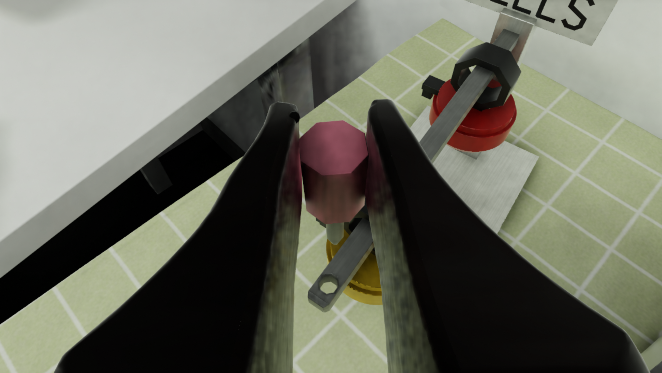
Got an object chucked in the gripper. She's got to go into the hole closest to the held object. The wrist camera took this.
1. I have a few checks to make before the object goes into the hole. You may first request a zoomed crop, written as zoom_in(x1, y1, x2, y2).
zoom_in(250, 190, 400, 340)
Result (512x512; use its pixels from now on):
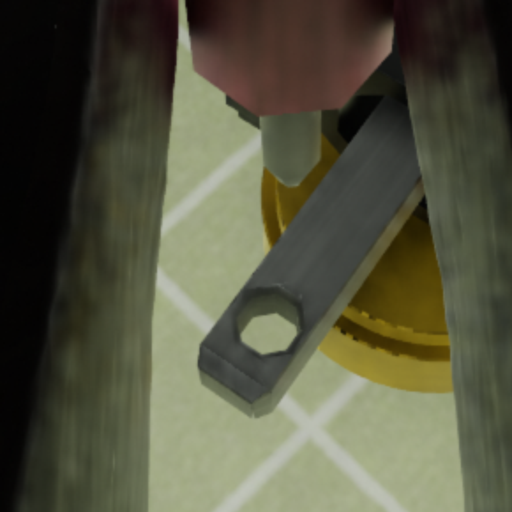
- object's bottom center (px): [291, 177]
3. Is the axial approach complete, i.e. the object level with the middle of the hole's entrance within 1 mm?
no
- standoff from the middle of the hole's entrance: 27 mm
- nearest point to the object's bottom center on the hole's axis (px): [262, 211]
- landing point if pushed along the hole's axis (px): [293, 290]
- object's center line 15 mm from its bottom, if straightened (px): [289, 95]
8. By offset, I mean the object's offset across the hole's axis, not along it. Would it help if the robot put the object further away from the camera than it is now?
No
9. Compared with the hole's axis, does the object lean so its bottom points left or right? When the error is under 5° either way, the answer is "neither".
neither
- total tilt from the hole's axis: 0.7°
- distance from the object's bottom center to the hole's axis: 4 mm
